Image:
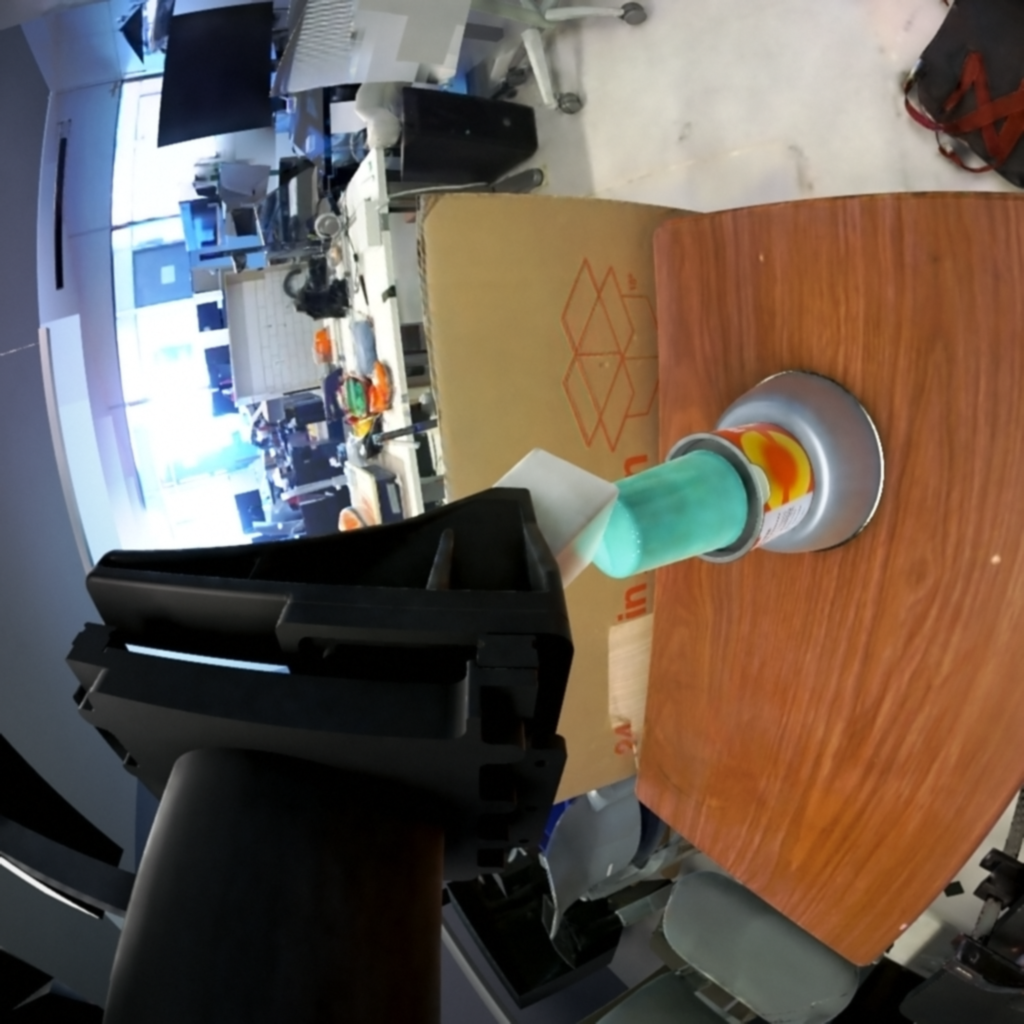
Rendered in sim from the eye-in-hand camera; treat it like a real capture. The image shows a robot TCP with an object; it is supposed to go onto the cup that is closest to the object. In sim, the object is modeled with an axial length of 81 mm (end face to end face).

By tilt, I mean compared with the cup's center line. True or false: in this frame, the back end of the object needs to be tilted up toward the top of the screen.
True
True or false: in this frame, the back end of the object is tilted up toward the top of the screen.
False
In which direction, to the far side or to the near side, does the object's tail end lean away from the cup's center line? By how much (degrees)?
20 degrees to the near side
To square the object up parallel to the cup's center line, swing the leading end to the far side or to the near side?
near side
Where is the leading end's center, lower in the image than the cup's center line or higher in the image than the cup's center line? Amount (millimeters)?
16 mm higher
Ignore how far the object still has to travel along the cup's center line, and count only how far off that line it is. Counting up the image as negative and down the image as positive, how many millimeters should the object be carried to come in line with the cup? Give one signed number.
+16 mm
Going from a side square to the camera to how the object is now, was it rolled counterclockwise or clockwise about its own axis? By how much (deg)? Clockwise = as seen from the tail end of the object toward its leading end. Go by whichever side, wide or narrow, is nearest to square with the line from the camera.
23 degrees counterclockwise
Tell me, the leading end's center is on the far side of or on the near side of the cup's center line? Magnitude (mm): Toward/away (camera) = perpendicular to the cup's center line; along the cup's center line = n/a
9 mm to the near side
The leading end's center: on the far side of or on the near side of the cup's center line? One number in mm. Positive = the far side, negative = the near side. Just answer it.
-9
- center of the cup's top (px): (606, 534)
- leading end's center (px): (565, 504)
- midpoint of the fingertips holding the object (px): (505, 536)
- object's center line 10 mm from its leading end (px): (553, 516)
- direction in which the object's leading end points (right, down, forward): [0.52, -0.44, 0.73]
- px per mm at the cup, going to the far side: 1.5
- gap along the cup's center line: 22 mm
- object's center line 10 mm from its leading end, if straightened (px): (543, 510)
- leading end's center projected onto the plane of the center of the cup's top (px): (608, 492)
